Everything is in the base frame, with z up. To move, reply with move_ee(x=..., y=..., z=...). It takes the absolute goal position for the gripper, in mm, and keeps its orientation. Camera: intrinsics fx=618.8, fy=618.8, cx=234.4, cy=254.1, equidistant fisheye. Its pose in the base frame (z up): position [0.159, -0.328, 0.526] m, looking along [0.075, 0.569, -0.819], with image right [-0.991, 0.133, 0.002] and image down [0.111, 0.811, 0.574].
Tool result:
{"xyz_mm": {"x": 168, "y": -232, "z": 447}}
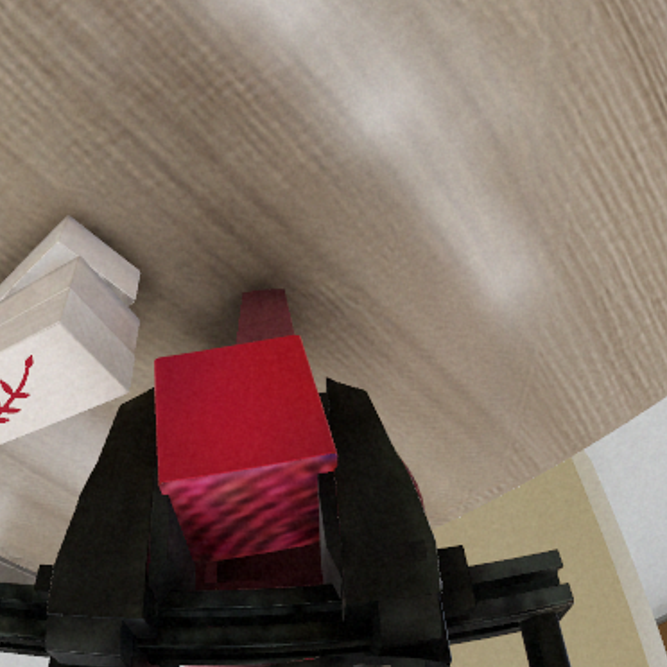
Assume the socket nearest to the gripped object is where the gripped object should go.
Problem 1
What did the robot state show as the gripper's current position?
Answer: {"x": 168, "y": -232, "z": 447}
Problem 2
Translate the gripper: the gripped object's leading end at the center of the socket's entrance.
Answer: move_ee(x=165, y=-219, z=446)
